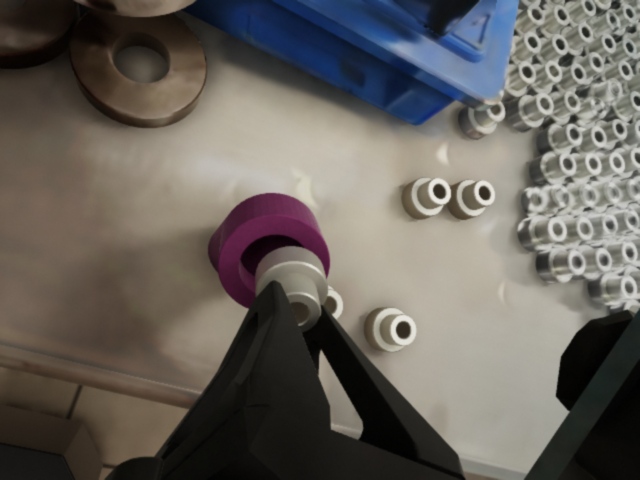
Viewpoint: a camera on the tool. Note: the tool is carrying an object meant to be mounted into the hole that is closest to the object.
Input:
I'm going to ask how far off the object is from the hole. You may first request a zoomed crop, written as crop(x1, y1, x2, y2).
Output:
crop(180, 180, 370, 370)
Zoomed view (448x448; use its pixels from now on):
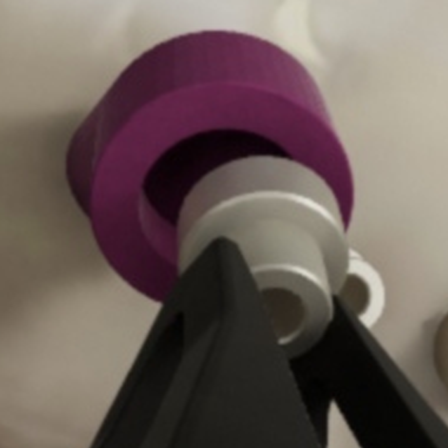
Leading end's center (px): (259, 226)
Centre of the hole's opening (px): (224, 205)
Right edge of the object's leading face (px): (339, 214)
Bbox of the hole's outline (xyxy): [138, 128, 307, 277]
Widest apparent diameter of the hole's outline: 169 px
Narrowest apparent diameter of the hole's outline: 147 px
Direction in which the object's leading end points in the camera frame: [-0.14, -0.48, 0.87]
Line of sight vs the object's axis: 34 deg
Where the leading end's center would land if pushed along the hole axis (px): (254, 198)
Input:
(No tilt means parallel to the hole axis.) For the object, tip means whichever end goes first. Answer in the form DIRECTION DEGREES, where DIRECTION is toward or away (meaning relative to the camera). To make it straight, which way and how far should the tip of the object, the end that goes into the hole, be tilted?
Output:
away 3
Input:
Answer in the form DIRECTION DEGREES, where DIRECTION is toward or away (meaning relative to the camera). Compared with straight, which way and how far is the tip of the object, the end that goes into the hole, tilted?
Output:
toward 3
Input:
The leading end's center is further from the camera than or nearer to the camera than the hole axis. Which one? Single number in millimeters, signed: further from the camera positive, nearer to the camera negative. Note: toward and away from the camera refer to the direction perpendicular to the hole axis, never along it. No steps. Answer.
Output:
-0.4
